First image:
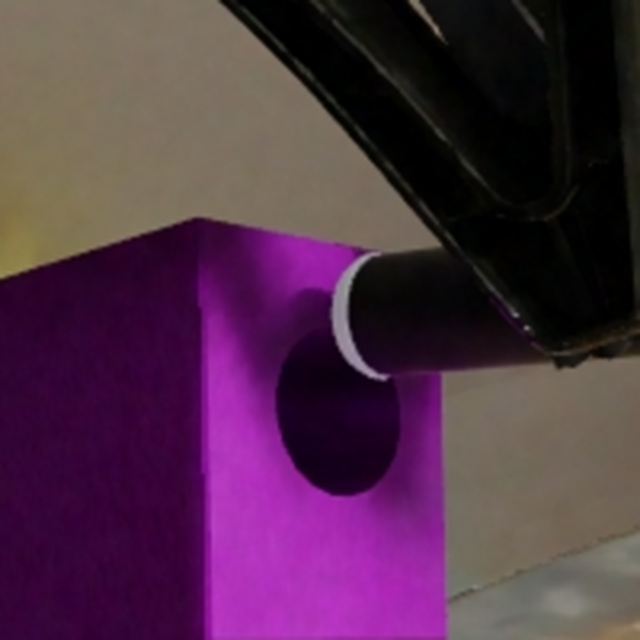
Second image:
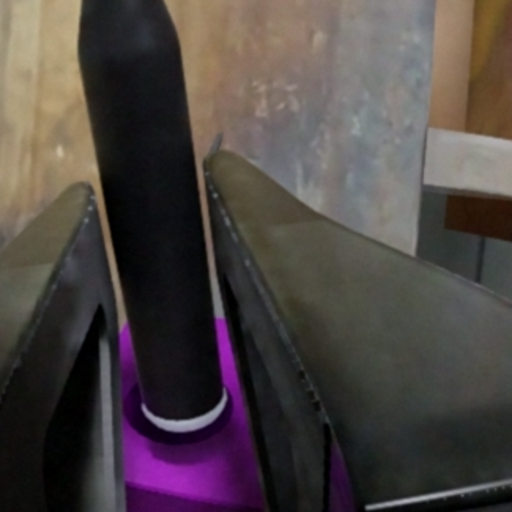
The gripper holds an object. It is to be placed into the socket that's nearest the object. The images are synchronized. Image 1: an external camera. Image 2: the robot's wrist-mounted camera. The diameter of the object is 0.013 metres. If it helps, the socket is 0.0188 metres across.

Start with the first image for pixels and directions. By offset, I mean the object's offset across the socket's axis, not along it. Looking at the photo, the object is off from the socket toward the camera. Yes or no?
Yes

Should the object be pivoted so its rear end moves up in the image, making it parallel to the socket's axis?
Yes

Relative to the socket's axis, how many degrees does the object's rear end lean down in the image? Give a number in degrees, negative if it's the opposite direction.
5

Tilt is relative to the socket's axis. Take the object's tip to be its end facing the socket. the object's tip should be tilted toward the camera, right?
no
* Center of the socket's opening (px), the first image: [340, 412]
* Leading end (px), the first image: [360, 318]
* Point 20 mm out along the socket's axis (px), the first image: [472, 389]
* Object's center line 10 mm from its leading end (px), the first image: [434, 310]
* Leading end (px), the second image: [186, 411]
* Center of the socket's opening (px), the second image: [178, 404]
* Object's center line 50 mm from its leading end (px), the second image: [137, 105]
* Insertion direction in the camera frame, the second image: [0.02, 0.75, 0.66]
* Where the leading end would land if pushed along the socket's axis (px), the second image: [187, 445]
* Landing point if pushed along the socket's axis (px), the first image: [311, 329]

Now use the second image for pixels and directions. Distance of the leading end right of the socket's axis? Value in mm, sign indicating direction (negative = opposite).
1.2

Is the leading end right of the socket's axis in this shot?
Yes
